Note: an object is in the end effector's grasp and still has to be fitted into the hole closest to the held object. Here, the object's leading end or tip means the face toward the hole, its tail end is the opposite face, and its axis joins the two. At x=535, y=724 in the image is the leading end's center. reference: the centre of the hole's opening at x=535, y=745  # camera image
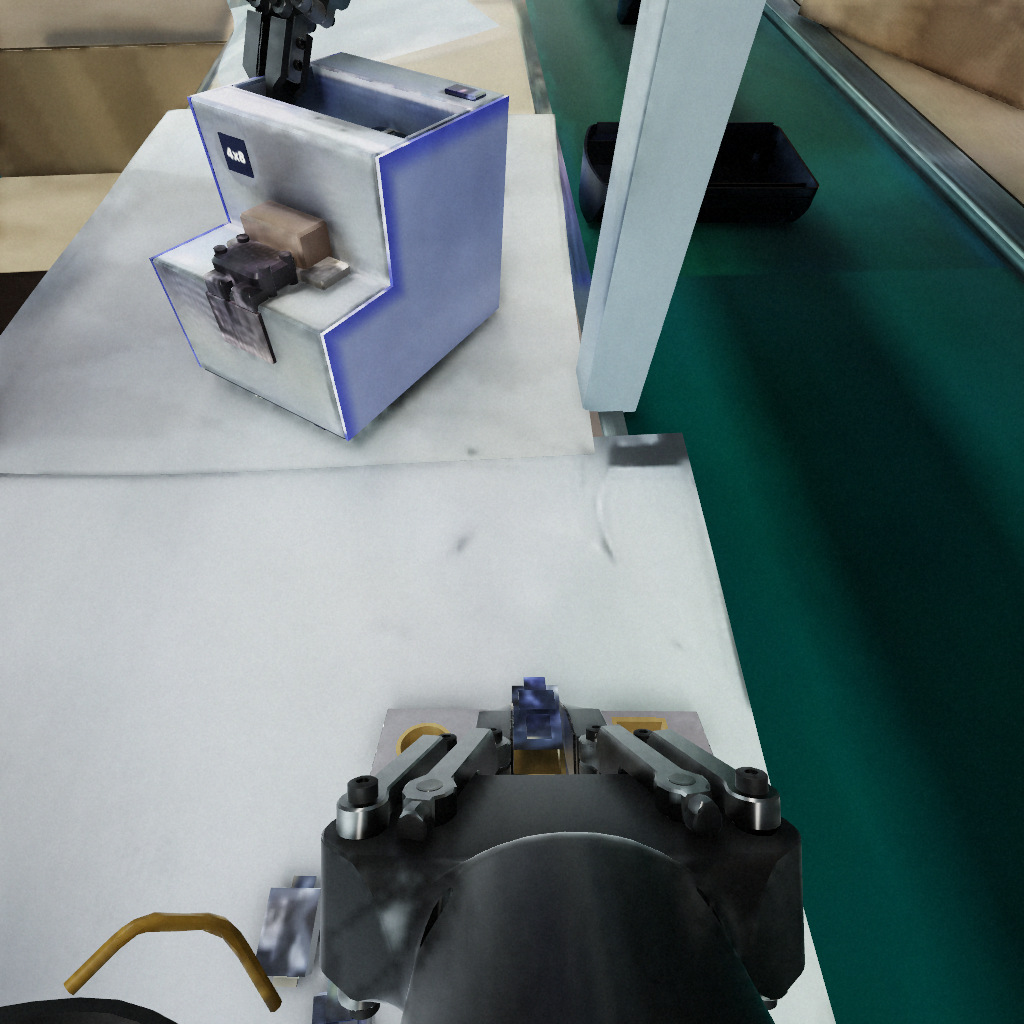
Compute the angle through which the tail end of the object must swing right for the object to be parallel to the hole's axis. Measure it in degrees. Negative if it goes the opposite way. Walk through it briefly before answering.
Leading end at x=535, y=724
10 mm back along its center line: x=536, y=704
If it were straight, that would be at x=536, y=706
The difference has a component of 0.1 px left
At about 2.55 px/mm, that's 0.1 / 2.55 = 0.0 mm
Its tail end leans asin(0.0 / 10) = 0° that way
Answer: 0

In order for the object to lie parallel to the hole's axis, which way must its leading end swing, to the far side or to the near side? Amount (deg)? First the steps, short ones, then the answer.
If it were straight, the object would be seen about 43° from end-on
It's seen about 48° from end-on
Its tail end leans 48 - 43 = 5° to the far side, so its leading end points to the near side
Answer: 5 degrees to the far side

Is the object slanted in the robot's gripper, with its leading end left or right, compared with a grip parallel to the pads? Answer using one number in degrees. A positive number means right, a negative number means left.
-2

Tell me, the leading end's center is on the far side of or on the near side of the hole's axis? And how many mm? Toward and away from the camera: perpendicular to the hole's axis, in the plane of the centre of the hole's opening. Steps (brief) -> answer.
Leading end at x=535, y=724, hole at x=535, y=745
Gap along the axis ≈ 14.4 mm
Pushed straight in, it lands at x=535, y=750
Its miss has a component of 4.7 px to the near side
Scale that way ≈ 1.98 px/mm
Offset = 4.7 / 1.98 = 2.4 mm
Answer: 2.4 mm to the near side
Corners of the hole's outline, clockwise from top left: x=511, y=720, x=556, y=720, x=561, y=774, x=510, y=773
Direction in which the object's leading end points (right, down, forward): [-0.01, 0.93, 0.36]
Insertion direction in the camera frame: [-0.01, 0.90, 0.44]
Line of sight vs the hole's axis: 41 degrees
